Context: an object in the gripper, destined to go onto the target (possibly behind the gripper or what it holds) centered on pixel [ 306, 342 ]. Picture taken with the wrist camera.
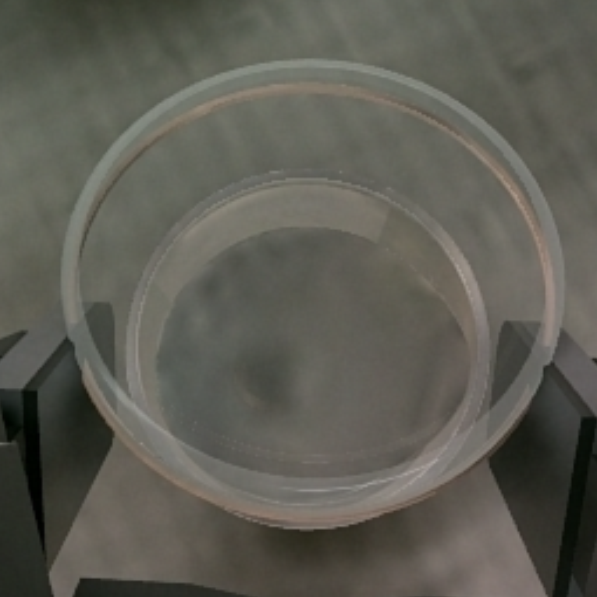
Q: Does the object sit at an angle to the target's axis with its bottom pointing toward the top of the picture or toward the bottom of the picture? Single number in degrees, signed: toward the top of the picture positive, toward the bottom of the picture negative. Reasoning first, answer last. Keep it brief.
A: Bottom at [309, 281]
10 mm back along its center line: [312, 242]
If it were straight, that would be at [311, 263]
The difference has a component of 21.6 px toward the top of the picture
At about 8.16 px/mm, that's 21.6 / 8.16 = 2.6 mm
Its top leans asin(2.6 / 10) = 15° that way, so its bottom points toward the bottom of the picture
Answer: -15

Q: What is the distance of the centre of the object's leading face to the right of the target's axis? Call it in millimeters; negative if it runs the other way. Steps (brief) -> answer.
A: Bottom at [309, 281], target at [306, 342]
Gap along the axis ≈ 28.2 mm
Pushed straight on, it lands at [305, 319]
Its miss has a component of 0.7 px to the left
Scale that way ≈ 6.2 px/mm
Offset = 0.7 / 6.2 = 0.1 mm
Answer: -0.1

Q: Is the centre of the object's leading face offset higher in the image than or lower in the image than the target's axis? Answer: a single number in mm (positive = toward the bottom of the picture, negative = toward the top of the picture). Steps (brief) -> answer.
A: Bottom at [309, 281], target at [306, 342]
Gap along the axis ≈ 28.2 mm
Pushed straight on, it lands at [305, 319]
Its miss has a component of 23.5 px toward the top of the picture
Scale that way ≈ 6.12 px/mm
Offset = 23.5 / 6.12 = 3.8 mm
Answer: -3.8
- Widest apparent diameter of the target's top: 370 px
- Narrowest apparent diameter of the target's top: 360 px
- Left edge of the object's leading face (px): [67, 281]
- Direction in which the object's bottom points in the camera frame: [0.02, 0.40, 0.92]
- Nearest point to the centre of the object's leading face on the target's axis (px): [310, 310]
